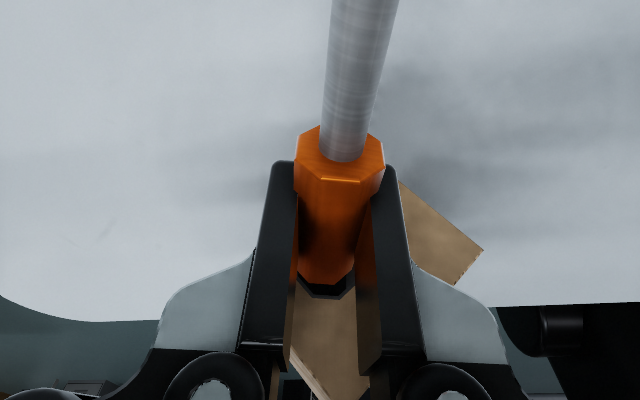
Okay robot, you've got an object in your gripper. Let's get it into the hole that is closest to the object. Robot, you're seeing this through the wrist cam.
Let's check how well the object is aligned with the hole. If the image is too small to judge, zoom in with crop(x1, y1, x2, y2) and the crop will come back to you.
crop(160, 50, 460, 350)
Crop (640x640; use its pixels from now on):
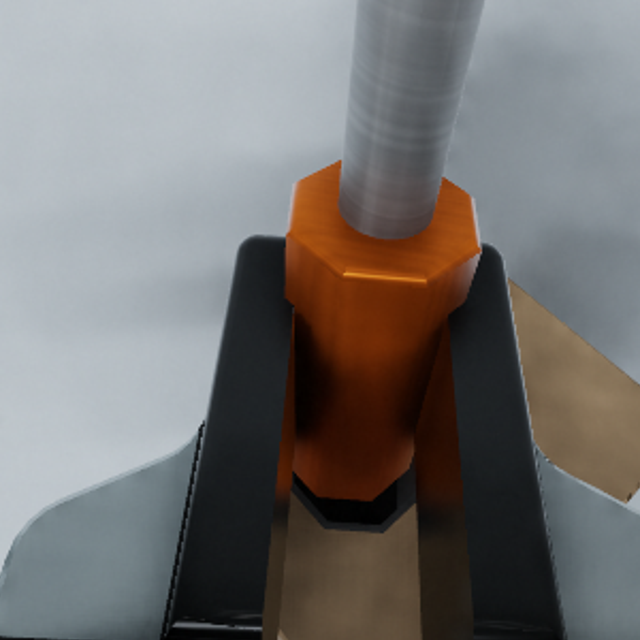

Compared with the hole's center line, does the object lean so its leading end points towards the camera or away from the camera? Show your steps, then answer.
Leading end at [346, 444]
50 mm back along its center line: [403, 97]
If it were straight, that would be at [417, 149]
The difference has a component of 51.3 px away from the camera
At about 9.49 px/mm, that's 51.3 / 9.49 = 5.4 mm
Its back end leans asin(5.4 / 50) = 6° that way, so its leading end points towards the camera
Answer: towards

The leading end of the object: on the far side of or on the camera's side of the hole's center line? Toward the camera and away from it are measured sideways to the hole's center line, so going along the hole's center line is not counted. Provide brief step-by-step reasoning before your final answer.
Leading end at [346, 444], hole at [356, 462]
Gap along the axis ≈ 9.9 mm
Pushed straight in, it lands at [339, 471]
Its miss has a component of 12.9 px towards the camera
Scale that way ≈ 6.61 px/mm
Offset = 12.9 / 6.61 = 2.0 mm
Answer: camera's side

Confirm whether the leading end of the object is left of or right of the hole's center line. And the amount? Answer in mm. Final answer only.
left, 2.0 mm

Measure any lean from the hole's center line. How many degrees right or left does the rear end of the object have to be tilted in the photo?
2° right.

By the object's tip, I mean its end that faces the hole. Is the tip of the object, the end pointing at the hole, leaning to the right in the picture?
Yes
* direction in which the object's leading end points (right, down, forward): [-0.08, 0.64, 0.76]
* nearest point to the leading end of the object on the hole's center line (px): [364, 435]
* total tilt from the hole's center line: 7°
